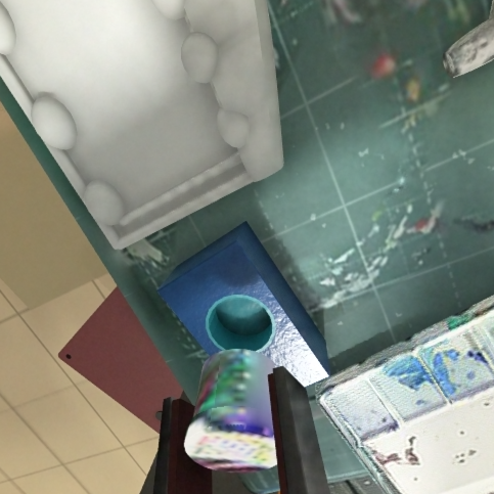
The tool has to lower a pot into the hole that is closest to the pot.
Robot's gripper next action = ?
Tilt the pot's back end 9° to the left and 16° nearer to the camera, pivoting on its leading end. Move the pot 4 mm to the left and 7 mm further from the camera. Then slide it straight in.
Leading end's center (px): (239, 372)
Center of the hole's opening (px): (240, 326)
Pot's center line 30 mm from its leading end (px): (236, 450)
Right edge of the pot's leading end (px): (276, 376)
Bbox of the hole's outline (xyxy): [208, 297, 272, 353]
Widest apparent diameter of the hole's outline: 64 px
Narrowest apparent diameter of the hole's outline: 55 px
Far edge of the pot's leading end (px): (232, 392)
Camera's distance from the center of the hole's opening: 18.3 cm
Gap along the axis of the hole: 44 mm
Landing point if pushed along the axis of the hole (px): (252, 316)
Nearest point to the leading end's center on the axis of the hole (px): (224, 383)
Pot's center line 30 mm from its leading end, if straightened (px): (225, 431)
